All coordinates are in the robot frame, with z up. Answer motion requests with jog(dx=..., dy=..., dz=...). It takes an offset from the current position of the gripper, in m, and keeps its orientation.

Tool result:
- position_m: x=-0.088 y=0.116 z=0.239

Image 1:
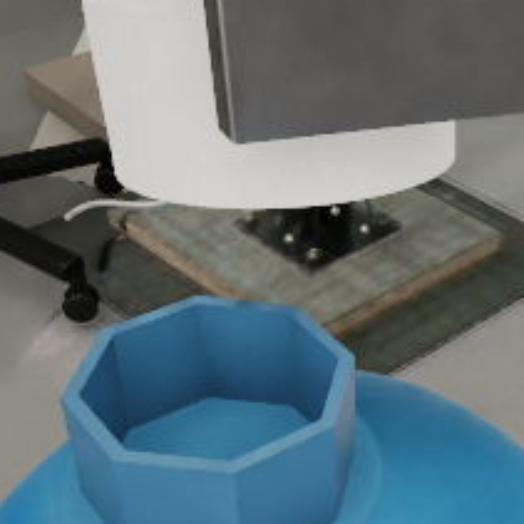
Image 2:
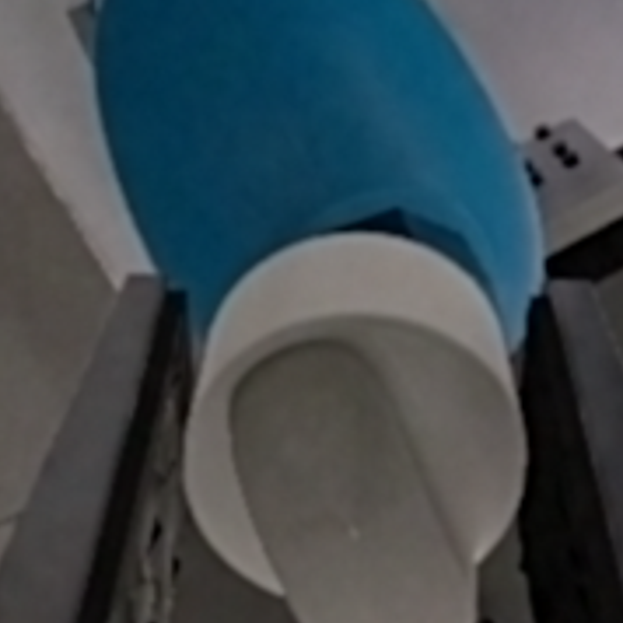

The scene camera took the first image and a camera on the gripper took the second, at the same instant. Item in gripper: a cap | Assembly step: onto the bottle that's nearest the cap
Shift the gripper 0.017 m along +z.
jog(dx=0.000, dy=0.000, dz=0.017)
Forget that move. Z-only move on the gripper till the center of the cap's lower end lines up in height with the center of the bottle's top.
jog(dx=0.000, dy=0.000, dz=-0.016)
